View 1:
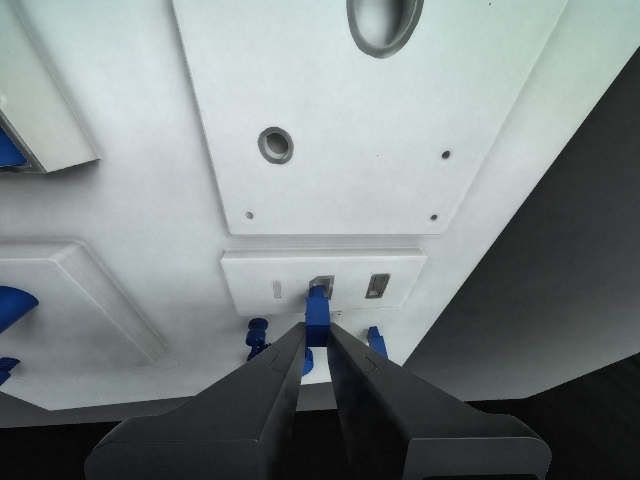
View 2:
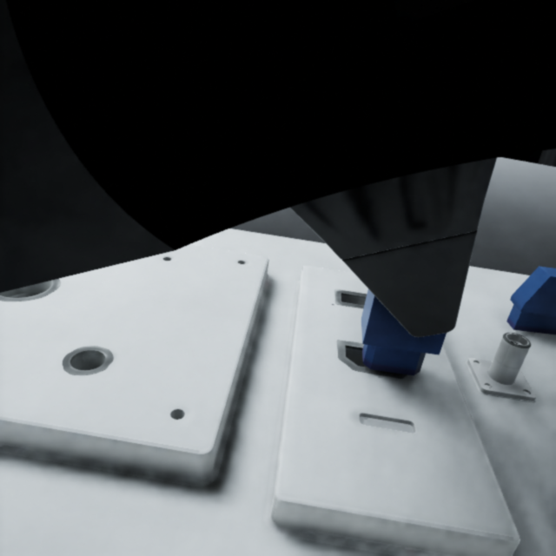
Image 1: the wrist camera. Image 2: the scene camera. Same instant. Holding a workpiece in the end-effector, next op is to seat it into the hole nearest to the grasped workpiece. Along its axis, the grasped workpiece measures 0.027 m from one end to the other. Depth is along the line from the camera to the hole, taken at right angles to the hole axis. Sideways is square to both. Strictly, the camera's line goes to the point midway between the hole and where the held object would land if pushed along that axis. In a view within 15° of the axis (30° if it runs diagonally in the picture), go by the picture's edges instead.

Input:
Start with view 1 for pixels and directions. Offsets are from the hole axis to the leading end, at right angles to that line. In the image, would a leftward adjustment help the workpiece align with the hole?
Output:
No

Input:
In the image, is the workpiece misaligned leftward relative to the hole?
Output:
Yes

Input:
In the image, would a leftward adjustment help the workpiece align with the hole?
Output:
No

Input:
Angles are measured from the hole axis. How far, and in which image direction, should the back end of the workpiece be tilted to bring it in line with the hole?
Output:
4° to the right

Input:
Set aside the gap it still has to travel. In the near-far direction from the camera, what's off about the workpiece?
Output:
It's too far from the camera.

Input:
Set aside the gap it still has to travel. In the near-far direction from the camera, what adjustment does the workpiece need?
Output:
Move it nearer the camera.

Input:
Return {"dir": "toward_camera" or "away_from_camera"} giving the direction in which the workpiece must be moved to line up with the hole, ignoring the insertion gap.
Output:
{"dir": "toward_camera"}

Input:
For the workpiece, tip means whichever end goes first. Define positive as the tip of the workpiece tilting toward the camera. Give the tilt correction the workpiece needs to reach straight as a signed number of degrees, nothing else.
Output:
2

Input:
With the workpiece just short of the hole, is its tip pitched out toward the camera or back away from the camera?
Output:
Back away from the camera

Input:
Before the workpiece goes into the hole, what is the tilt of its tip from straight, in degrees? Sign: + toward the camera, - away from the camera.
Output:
-2°
